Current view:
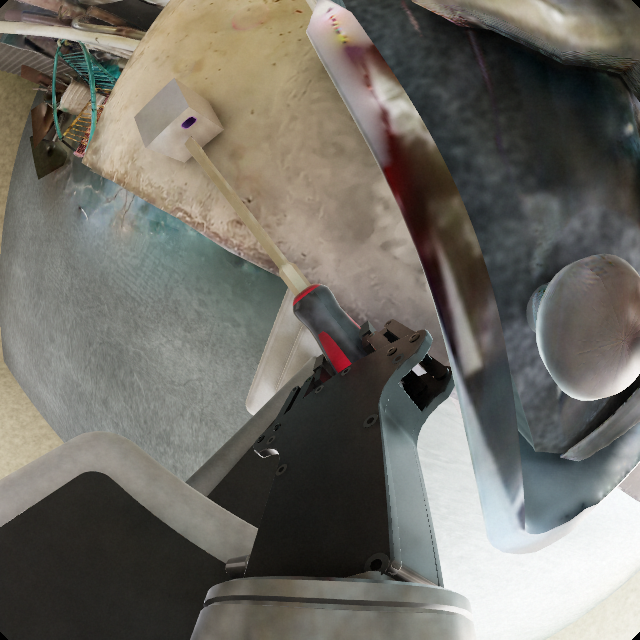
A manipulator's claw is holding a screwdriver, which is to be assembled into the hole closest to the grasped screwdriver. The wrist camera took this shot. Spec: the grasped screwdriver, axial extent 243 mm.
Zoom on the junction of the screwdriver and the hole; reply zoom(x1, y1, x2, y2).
zoom(150, 70, 250, 170)
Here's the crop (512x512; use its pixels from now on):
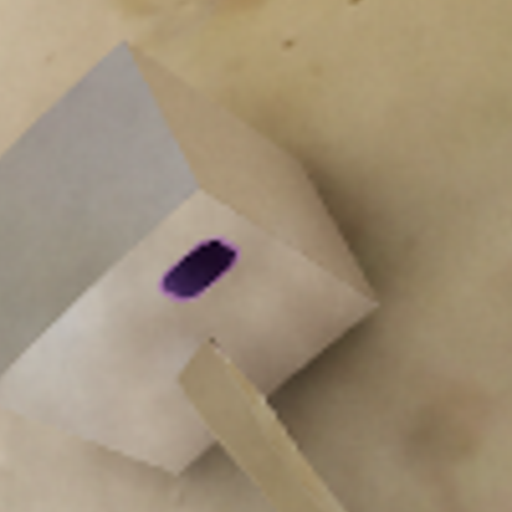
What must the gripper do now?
Swing the screwdriver's rear end 8° to the left and 2° away from the viewer, pivoting on its leading end. Move the screwdriver 6.2 mm to the right and 1.1 mm toward the viewer. Then guide it straight in.
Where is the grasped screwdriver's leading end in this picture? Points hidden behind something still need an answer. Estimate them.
(193, 358)
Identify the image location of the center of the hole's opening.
(199, 269)
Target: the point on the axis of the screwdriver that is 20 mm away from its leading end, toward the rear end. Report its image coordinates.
(257, 442)
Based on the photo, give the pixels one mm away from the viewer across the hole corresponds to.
4.3
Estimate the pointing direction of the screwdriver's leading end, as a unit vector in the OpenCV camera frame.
[-0.61, -0.80, -0.01]
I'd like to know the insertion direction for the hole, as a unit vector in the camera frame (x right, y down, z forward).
[-0.48, -0.88, -0.03]
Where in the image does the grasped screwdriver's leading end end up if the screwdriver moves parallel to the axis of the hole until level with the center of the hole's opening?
(162, 294)
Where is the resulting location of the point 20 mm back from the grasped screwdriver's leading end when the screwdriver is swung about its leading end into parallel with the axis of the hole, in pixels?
(240, 456)
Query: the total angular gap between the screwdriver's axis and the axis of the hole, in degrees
9
